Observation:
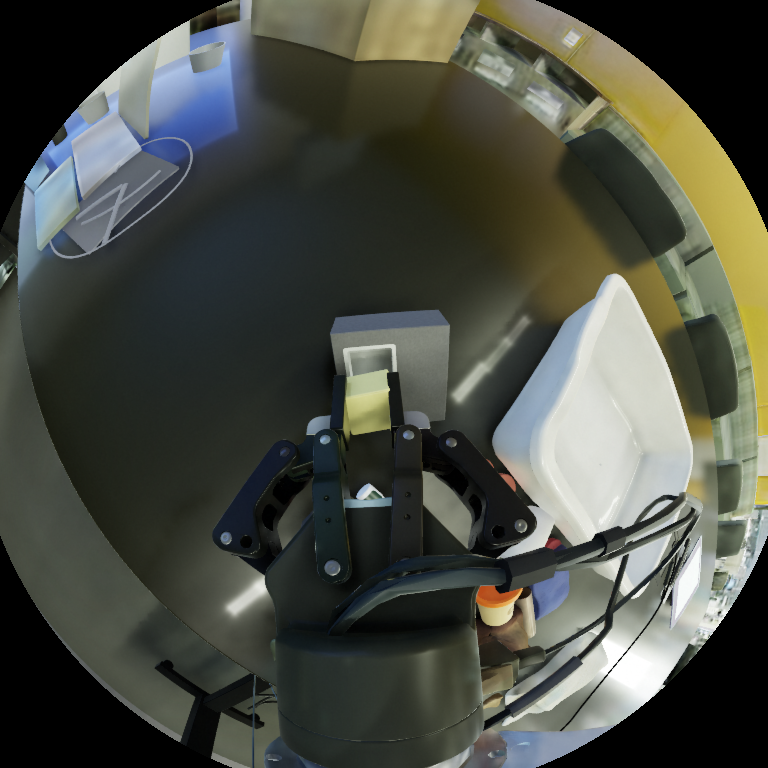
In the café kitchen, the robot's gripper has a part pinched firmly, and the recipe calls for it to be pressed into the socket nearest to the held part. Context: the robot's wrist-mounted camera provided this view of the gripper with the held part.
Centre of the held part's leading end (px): (369, 391)
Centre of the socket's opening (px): (371, 368)
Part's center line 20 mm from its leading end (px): (369, 412)
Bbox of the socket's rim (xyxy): [346, 347, 394, 388]
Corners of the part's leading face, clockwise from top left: (341, 377), (387, 368), (396, 404), (353, 412)
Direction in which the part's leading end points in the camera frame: [-0.04, -0.54, 0.84]
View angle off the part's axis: 35 degrees
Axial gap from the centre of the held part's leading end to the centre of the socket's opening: 19.5 mm
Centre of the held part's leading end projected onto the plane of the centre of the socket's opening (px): (369, 375)

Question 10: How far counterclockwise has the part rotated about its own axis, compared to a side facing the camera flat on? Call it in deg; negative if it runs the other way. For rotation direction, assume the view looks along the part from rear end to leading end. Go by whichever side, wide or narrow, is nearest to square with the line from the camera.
14

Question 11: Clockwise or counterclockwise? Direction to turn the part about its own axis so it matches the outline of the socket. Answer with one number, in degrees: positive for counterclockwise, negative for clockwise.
-8

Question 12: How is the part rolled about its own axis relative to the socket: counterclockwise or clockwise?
Counterclockwise

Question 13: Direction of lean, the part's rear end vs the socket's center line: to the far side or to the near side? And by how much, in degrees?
Far side, 1 degree

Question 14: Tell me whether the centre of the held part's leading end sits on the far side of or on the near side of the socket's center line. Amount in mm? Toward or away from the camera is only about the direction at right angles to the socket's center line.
Far side, 5.3 mm

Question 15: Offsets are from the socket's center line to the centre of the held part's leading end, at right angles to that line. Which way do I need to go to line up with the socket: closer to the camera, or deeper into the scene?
Closer to the camera.
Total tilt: 1 degree
